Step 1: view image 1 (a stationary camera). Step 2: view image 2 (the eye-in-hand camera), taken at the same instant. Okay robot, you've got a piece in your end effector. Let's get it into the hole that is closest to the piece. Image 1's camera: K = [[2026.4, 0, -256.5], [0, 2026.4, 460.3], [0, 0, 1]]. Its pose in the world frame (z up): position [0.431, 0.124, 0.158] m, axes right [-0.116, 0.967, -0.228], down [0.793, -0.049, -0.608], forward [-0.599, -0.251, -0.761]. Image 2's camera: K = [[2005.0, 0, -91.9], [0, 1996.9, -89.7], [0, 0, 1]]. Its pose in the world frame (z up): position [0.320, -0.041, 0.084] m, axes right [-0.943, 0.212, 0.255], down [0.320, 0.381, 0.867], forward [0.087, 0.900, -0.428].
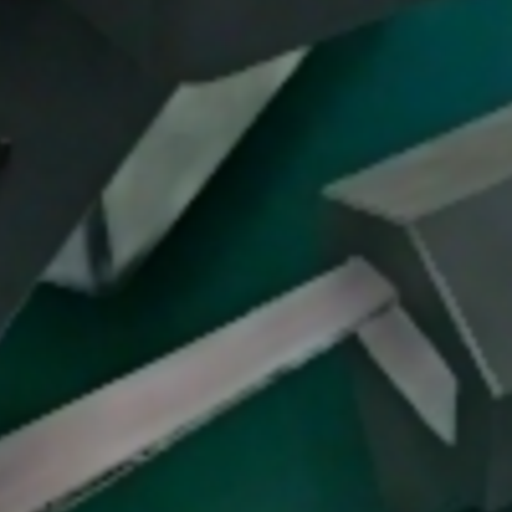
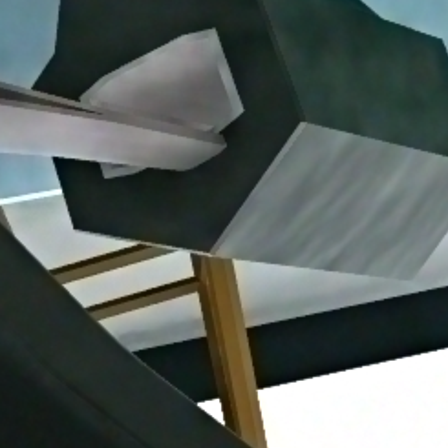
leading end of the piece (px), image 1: (379, 279)
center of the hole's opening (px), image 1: (400, 350)
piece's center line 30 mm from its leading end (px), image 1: (54, 462)
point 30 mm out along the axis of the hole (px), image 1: (63, 500)
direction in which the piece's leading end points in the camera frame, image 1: [0.87, -0.48, 0.08]
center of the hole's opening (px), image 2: (159, 104)
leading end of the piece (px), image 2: (202, 152)
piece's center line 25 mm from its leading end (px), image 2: (20, 123)
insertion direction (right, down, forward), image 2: [0.62, 0.19, 0.76]
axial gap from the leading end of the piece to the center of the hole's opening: 0 mm
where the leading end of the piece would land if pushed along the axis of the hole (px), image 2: (204, 153)
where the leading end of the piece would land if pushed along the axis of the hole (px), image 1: (383, 278)
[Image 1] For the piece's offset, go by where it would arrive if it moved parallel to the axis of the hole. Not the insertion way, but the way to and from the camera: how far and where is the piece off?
3 mm too close to the camera
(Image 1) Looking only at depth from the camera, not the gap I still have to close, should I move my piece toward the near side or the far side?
Toward the far side.
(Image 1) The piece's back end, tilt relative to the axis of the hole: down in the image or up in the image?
down
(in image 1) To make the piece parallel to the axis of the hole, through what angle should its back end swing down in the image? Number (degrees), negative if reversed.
-5
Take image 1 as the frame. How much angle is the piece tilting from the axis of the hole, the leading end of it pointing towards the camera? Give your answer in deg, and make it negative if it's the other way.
-2
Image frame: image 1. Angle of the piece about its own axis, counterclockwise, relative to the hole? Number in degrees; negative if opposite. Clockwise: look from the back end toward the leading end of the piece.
2
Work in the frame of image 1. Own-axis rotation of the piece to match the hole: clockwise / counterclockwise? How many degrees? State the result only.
clockwise, 2°
